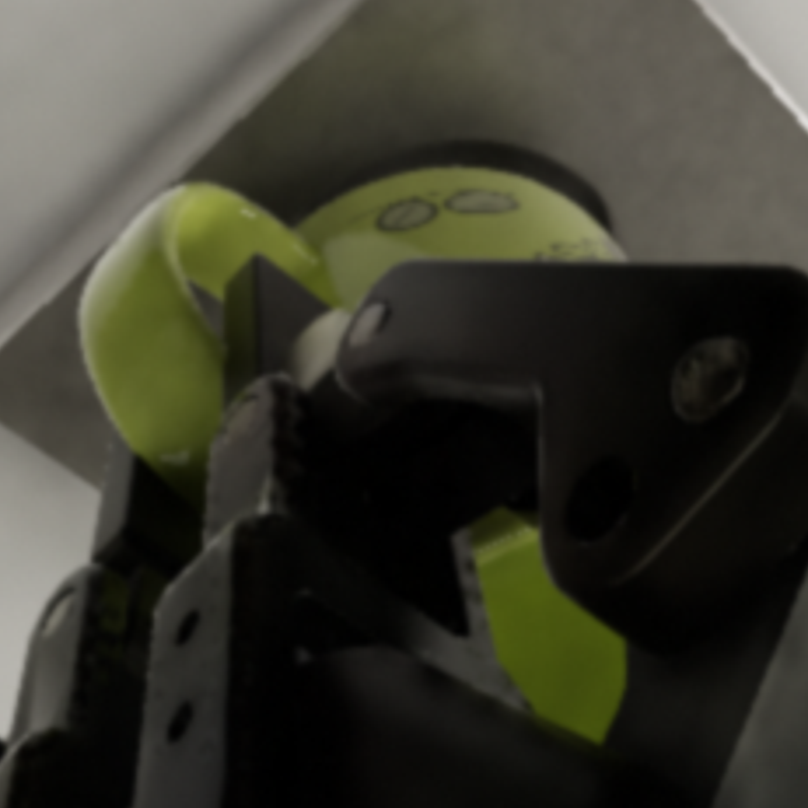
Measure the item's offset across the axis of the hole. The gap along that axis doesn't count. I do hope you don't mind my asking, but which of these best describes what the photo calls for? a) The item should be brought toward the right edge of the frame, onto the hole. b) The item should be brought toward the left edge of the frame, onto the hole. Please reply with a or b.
a
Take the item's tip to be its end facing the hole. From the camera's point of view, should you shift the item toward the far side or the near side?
The far side
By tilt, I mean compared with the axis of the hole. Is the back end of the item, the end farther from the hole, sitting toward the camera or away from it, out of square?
Toward the camera
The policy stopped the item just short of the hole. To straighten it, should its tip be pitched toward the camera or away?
Its tip should be pitched toward the camera.
